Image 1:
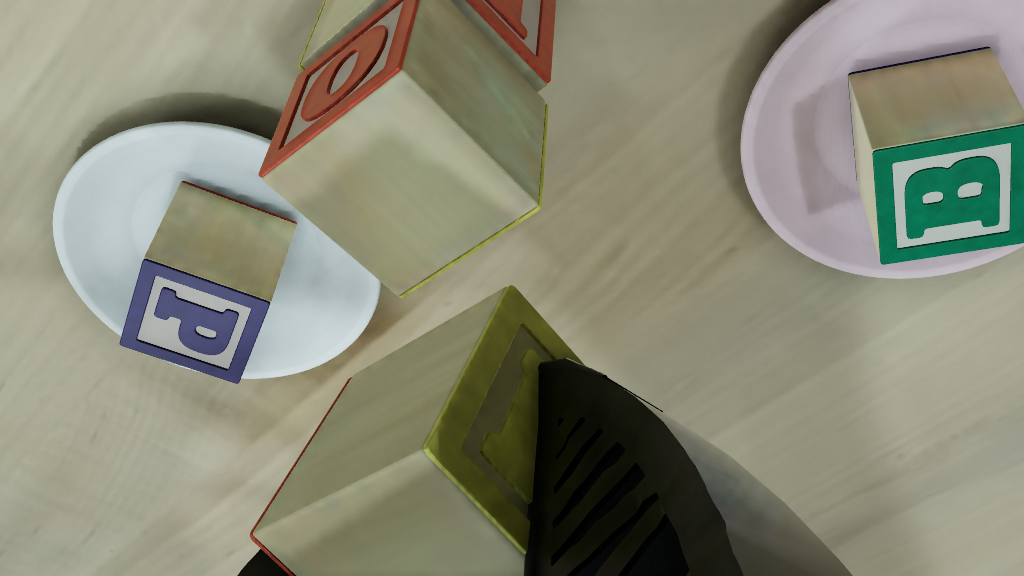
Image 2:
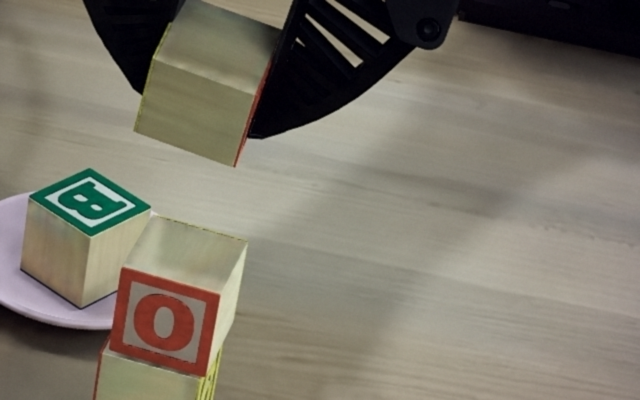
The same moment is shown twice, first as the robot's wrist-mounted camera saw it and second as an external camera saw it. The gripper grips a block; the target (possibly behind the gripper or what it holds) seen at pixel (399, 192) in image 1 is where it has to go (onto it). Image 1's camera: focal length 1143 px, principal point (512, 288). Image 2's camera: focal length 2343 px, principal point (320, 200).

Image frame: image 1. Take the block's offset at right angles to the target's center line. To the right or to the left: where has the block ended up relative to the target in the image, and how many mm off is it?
To the right, 18.2 mm

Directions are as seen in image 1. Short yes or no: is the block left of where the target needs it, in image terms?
No

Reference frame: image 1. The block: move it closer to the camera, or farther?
Closer

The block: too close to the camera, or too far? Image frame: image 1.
Too far

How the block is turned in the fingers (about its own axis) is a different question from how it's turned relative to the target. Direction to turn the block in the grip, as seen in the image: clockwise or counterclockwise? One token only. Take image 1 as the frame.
clockwise

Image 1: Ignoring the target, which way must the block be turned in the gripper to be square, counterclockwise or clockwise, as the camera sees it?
It must be turned clockwise in the gripper.

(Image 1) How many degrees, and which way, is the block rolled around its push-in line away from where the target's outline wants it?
2° counterclockwise.

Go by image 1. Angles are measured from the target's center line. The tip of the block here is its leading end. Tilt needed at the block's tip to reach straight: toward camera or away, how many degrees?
Toward, 2°

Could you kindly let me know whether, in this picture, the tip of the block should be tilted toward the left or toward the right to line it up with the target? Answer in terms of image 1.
The tip should be tilted toward the left.

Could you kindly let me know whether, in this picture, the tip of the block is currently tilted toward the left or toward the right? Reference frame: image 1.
The tip is tilted toward the right.
